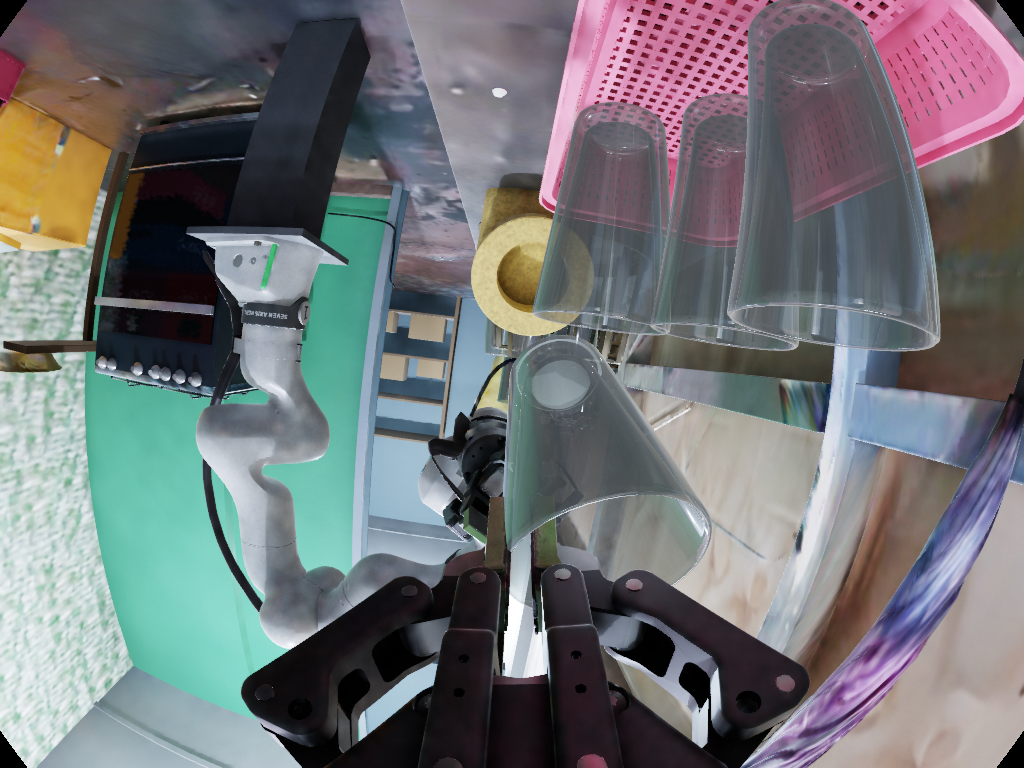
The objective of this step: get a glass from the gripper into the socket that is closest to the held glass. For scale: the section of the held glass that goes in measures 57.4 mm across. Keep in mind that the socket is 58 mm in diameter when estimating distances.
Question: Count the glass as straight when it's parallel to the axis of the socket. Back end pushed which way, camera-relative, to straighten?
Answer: Toward the camera.

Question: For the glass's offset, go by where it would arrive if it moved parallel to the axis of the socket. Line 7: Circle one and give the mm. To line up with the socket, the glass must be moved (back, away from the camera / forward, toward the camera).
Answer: Forward, toward the camera, 29.8 mm

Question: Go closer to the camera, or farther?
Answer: Closer.

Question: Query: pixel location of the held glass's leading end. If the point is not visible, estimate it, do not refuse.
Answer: [558, 377]

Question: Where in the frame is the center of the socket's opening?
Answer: [533, 278]

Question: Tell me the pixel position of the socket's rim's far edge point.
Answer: [543, 311]

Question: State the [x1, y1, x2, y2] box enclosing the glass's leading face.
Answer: [509, 333, 605, 416]

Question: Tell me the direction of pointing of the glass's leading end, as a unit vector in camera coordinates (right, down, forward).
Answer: [-0.06, -0.53, 0.84]

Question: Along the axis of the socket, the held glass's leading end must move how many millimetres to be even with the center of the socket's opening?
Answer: Hard to tell when looking along the axis: probably 93 to 128 mm. A look from the side would help.

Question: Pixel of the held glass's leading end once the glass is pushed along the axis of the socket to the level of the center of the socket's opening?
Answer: [539, 313]

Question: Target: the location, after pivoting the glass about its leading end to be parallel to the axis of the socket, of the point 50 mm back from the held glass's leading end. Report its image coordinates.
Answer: [571, 425]
